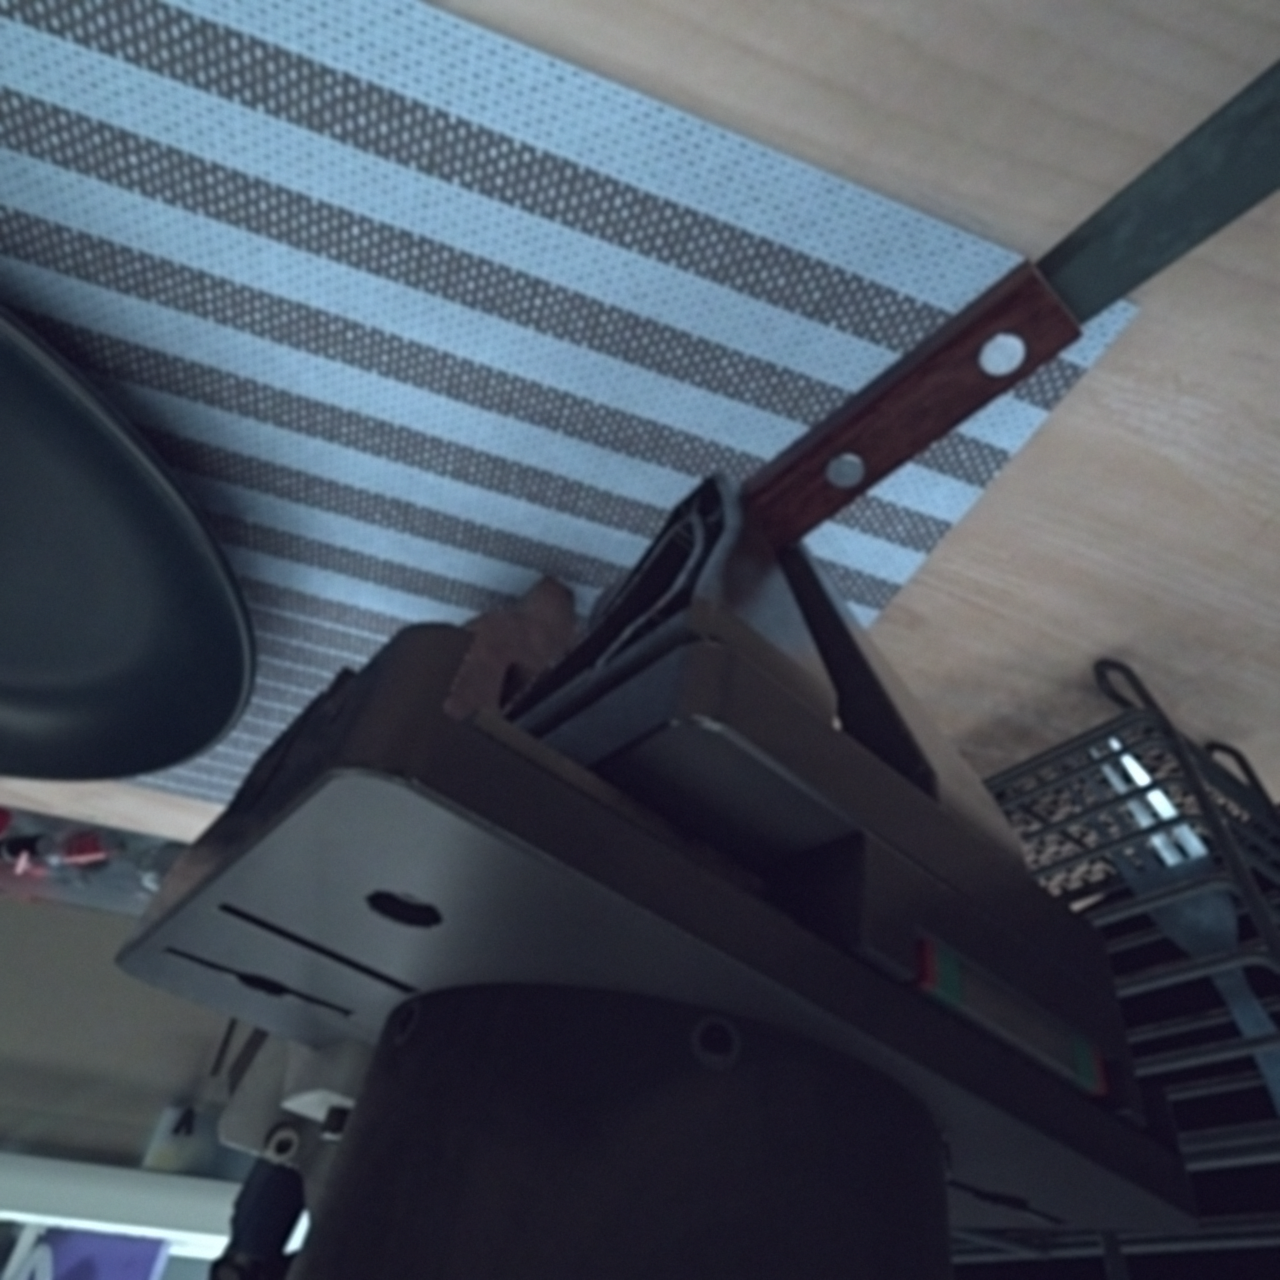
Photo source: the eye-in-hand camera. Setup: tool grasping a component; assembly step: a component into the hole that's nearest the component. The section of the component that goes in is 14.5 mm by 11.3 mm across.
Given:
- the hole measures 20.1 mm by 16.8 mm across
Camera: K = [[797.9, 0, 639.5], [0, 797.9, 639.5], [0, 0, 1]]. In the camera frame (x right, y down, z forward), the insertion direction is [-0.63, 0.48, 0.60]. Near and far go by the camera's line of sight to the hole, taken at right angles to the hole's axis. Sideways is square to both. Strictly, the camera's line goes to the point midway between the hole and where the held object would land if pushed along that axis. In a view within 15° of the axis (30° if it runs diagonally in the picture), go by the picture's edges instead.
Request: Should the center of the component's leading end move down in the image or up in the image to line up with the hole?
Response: Down

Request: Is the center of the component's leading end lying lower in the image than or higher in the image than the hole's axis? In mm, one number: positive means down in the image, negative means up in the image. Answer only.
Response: -2

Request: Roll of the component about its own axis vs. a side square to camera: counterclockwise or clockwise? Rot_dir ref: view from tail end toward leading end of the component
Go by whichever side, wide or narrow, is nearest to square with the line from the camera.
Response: Counterclockwise

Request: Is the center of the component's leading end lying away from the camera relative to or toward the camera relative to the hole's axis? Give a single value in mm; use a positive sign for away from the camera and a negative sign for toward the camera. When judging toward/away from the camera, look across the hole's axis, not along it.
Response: -2

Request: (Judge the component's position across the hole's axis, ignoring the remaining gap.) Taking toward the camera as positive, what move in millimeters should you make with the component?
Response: -2 mm

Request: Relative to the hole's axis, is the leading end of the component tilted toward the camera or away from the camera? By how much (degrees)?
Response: Away, 1°

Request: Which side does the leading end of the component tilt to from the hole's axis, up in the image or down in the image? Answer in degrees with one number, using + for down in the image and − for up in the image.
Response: -1

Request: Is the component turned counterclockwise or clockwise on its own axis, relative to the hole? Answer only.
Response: Clockwise

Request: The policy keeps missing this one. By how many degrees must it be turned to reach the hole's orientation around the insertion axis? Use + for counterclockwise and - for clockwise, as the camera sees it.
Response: 7°
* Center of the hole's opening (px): [537, 702]
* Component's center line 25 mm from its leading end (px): [691, 571]
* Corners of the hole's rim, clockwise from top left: [508, 657], [575, 693], [566, 748], [495, 712]
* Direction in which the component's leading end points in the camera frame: [-0.64, 0.46, 0.62]
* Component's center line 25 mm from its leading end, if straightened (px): [690, 568]
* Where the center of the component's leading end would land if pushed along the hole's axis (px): [526, 699]
